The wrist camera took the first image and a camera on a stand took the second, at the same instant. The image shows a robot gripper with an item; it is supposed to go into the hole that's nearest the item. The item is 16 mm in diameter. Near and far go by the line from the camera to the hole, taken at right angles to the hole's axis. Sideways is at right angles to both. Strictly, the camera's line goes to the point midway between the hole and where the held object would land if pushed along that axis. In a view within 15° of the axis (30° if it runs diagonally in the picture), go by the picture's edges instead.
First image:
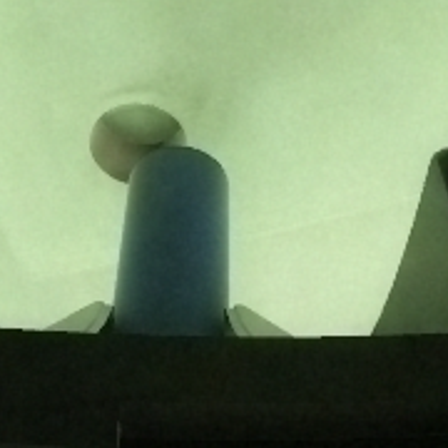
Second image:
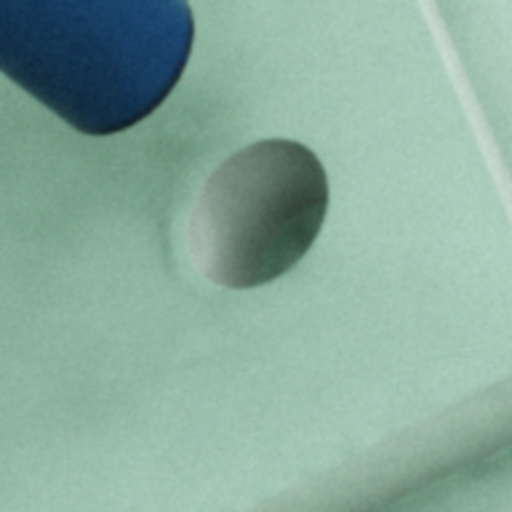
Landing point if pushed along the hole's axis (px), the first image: (182, 130)
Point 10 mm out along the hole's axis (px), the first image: (134, 176)
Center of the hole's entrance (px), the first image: (138, 145)

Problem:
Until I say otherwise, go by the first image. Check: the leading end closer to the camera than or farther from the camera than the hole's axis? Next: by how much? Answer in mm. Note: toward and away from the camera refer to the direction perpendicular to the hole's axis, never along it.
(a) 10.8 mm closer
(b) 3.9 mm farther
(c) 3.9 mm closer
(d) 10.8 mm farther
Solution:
c

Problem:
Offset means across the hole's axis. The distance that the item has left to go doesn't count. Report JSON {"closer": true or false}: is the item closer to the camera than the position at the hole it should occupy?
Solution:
{"closer": true}
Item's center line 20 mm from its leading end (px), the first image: (174, 260)
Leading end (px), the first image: (178, 186)
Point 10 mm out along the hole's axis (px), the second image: (199, 162)
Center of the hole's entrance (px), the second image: (255, 212)
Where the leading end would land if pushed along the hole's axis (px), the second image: (229, 156)

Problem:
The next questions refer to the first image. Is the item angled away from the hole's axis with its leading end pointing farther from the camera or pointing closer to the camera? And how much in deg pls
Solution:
1 degree farther
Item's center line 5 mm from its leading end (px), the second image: (89, 27)
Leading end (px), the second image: (126, 60)
